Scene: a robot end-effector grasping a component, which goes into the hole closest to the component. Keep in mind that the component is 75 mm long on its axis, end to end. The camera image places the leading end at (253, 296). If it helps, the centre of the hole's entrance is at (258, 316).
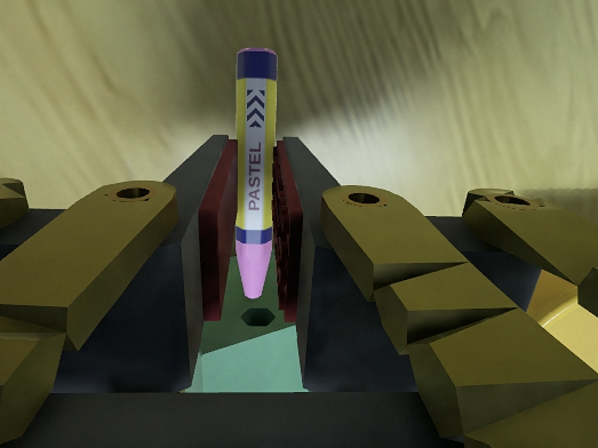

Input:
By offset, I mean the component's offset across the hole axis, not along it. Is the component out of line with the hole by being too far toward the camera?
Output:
Yes

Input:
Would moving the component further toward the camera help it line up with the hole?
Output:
No

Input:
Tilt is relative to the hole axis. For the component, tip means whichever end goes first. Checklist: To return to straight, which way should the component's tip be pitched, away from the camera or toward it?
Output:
The tip should be pitched 4° away from the camera.

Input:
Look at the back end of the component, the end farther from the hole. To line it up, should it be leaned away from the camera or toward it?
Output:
Toward it

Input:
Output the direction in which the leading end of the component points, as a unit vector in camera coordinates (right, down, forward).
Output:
[-0.03, 0.98, 0.21]

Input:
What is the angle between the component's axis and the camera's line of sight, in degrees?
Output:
64°

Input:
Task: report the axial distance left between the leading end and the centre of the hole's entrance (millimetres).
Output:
12.4 mm

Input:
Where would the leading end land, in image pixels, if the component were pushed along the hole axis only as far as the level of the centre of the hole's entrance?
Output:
(252, 328)

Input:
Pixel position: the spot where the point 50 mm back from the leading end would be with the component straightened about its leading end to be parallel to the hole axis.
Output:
(253, 141)
